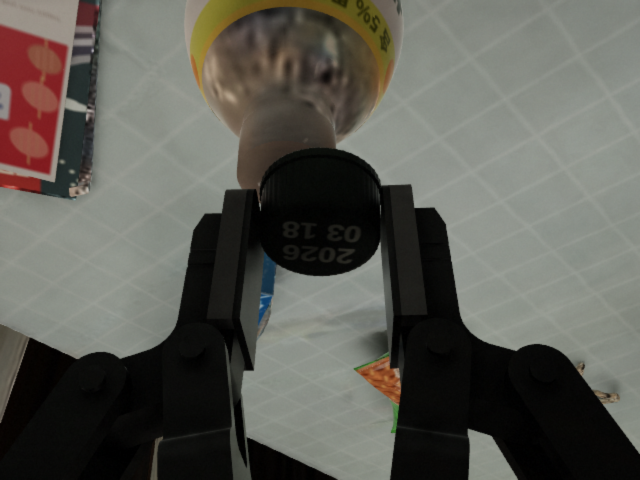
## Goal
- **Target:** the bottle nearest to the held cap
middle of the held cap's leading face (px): [320, 191]
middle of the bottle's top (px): [285, 177]
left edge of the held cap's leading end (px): [259, 189]
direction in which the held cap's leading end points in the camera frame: [0.01, -0.78, 0.63]
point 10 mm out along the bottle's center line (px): [284, 206]
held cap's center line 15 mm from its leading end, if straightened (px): [320, 237]
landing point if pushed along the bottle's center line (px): [320, 179]

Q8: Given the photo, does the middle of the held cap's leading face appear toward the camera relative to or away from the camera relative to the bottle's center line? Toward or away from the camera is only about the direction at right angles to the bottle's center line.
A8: away
